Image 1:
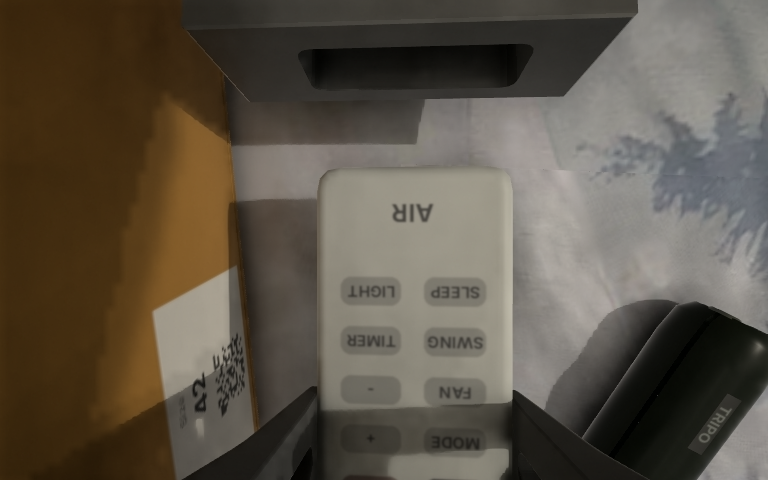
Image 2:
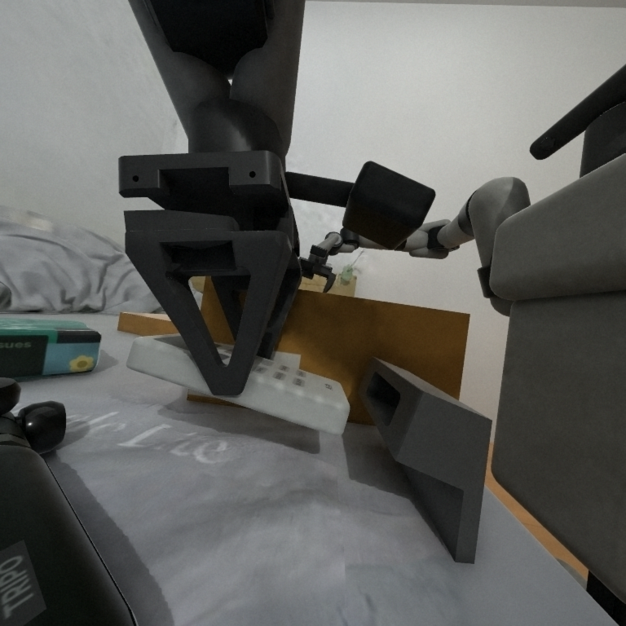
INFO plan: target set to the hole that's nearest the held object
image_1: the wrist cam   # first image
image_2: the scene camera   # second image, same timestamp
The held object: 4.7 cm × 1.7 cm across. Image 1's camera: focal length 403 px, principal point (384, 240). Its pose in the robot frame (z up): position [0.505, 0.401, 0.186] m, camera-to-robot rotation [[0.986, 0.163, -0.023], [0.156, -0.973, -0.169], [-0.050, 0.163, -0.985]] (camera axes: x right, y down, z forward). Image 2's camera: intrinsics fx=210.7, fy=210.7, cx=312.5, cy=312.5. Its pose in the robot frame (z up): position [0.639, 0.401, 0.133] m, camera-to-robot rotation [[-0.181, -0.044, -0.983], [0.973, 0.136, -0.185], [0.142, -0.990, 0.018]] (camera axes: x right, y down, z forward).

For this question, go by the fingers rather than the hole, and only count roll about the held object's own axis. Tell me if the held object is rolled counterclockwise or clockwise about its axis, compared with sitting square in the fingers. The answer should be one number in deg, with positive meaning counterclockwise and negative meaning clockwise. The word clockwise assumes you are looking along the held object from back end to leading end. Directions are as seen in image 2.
2

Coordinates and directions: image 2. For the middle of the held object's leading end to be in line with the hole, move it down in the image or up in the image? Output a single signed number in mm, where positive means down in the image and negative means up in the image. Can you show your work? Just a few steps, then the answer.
Leading end at (342, 406), hole at (380, 394)
Gap along the axis ≈ 18.4 mm
Pushed straight in, it lands at (370, 418)
Its miss has a component of 25.8 px down in the image
Scale that way ≈ 1.72 px/mm
Offset = 25.8 / 1.72 = 15.0 mm
=> -15.0

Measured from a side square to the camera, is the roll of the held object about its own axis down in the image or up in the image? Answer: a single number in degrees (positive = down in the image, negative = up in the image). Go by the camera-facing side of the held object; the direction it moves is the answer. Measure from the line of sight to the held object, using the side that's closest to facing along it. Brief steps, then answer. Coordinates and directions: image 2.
Across its leading end, its midline runs from (338, 418) to (346, 393)
Square to the camera, that would run from (339, 420) to (345, 392)
So it's rolled about 18° down in the image
=> 18

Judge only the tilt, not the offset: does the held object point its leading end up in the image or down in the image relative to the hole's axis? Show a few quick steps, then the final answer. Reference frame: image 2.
Leading end at (342, 406)
50 mm back along its center line: (264, 380)
If it were straight, that would be at (267, 373)
The difference has a component of 7.9 px down in the image
At about 1.73 px/mm, that's 7.9 / 1.73 = 4.6 mm
Its back end leans asin(4.6 / 50) = 5° that way, so its leading end points up in the image
=> up

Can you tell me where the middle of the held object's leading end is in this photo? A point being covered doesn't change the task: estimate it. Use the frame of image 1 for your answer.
(413, 170)

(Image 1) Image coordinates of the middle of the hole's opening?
(413, 70)

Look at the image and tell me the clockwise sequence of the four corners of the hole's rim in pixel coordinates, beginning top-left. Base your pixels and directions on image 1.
(293, 49), (538, 43), (513, 87), (314, 91)

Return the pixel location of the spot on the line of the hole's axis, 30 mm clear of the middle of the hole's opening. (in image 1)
(413, 204)

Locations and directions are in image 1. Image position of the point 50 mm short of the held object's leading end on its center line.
(413, 366)

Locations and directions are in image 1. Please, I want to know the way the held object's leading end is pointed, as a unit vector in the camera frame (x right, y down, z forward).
[0.00, -1.00, 0.00]

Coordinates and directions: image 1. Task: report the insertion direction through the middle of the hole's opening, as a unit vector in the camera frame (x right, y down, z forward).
[0.00, -1.00, 0.09]

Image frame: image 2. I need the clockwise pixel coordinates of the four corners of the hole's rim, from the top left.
(374, 370), (401, 394), (387, 429), (365, 393)

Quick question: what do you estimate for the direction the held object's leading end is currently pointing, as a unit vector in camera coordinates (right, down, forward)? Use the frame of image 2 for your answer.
[0.95, 0.30, -0.02]

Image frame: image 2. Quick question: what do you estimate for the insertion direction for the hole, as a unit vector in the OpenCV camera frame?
[0.92, 0.39, -0.02]

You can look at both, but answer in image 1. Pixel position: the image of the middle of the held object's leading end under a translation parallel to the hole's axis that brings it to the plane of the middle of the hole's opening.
(413, 100)
